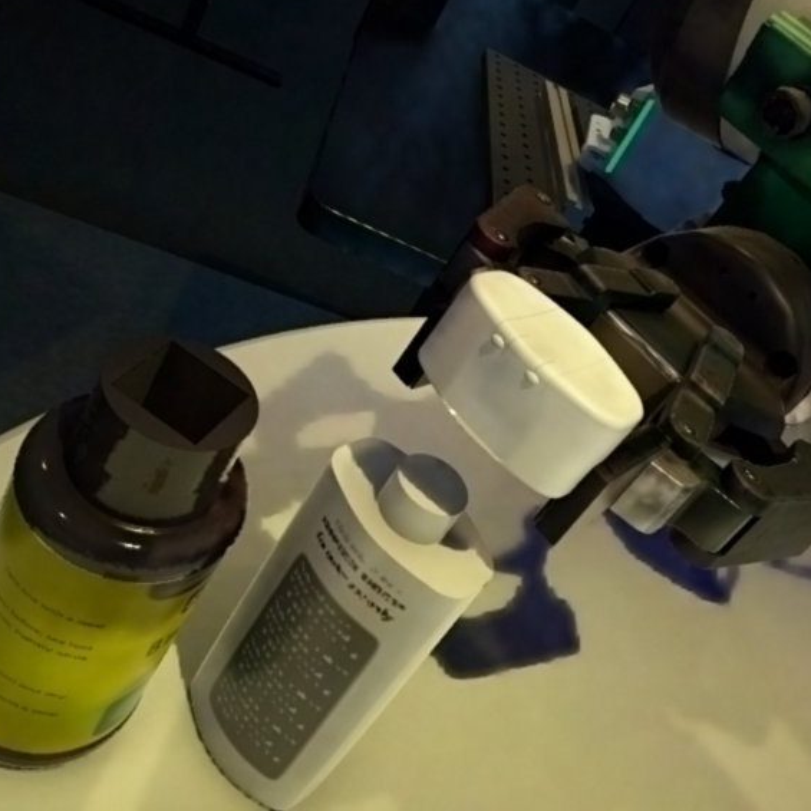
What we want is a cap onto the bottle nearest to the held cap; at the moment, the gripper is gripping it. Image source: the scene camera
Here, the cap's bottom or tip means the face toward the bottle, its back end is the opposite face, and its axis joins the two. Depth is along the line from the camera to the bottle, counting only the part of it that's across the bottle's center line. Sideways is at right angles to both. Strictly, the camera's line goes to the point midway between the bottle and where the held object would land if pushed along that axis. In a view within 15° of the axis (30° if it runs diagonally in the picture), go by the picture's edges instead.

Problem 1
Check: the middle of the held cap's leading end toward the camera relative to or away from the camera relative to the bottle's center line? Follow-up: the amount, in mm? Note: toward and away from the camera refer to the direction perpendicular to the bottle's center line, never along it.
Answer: 6 mm away

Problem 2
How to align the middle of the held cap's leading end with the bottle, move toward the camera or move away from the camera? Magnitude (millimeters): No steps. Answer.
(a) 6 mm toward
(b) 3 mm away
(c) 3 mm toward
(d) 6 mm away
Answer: a

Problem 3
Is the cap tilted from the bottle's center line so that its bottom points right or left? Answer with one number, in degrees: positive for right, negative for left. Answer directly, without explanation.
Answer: -2

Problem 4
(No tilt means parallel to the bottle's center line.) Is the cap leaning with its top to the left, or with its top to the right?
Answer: Top to the right

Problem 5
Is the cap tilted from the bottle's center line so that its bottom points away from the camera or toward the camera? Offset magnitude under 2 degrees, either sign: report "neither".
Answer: Toward

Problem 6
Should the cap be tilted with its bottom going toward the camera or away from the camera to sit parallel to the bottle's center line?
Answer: Away

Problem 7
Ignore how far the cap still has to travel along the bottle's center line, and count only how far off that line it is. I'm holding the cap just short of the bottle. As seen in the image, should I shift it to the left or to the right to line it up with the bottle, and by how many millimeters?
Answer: To the left, 3 mm
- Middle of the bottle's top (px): (433, 483)
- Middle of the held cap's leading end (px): (500, 414)
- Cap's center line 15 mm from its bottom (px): (537, 367)
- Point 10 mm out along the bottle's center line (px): (454, 454)
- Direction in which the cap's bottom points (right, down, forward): [-0.54, 0.74, 0.39]
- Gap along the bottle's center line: 22 mm
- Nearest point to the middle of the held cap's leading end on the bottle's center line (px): (479, 418)
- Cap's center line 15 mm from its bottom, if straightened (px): (534, 367)
